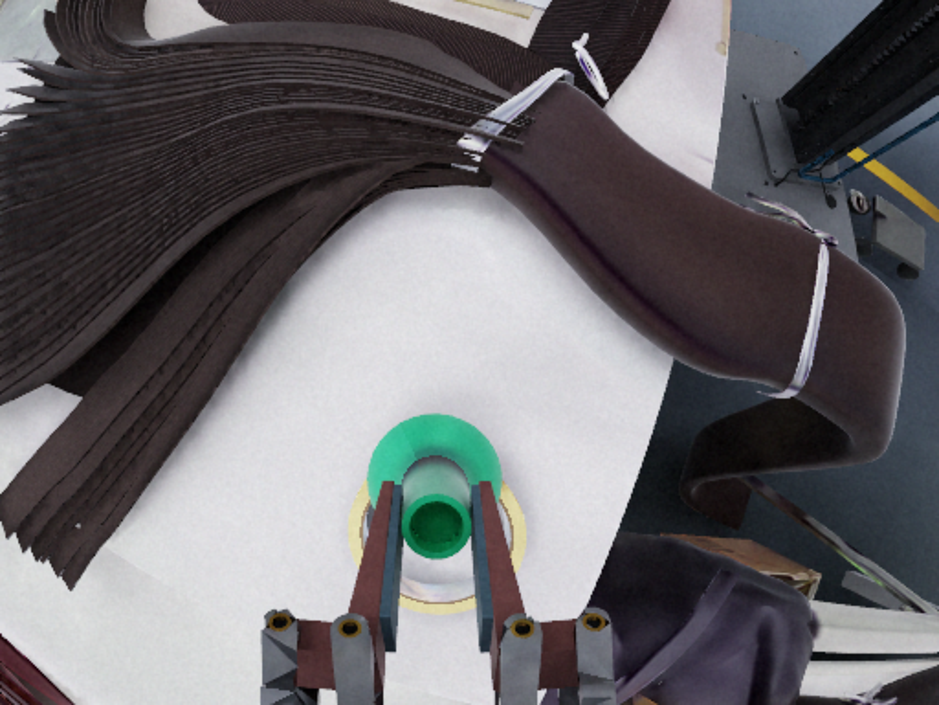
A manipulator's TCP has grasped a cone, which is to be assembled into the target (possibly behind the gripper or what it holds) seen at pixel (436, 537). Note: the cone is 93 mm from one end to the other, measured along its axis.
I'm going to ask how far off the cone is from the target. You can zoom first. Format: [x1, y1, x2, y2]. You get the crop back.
[150, 245, 610, 705]
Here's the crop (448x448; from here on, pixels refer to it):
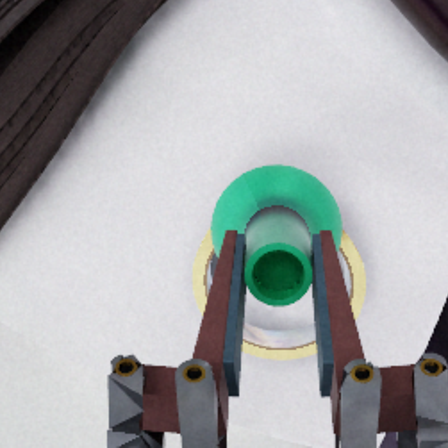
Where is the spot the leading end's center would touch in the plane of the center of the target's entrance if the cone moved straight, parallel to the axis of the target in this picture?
(277, 228)
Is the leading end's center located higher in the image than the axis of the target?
Yes
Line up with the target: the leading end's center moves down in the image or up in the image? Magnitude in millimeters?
Down, 32.2 mm
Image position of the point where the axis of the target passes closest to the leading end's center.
(278, 287)
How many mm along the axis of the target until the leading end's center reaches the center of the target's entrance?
Unclear from this far: about 0 to 16 mm. A closer look would help.
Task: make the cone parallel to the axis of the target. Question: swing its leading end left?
No
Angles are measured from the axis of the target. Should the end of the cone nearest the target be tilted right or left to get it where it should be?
right
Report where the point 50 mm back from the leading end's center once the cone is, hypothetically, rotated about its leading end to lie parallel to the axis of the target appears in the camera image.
(270, 250)
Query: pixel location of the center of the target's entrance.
(278, 285)
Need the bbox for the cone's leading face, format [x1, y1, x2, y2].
[211, 164, 341, 291]
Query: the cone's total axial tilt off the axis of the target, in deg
4 degrees
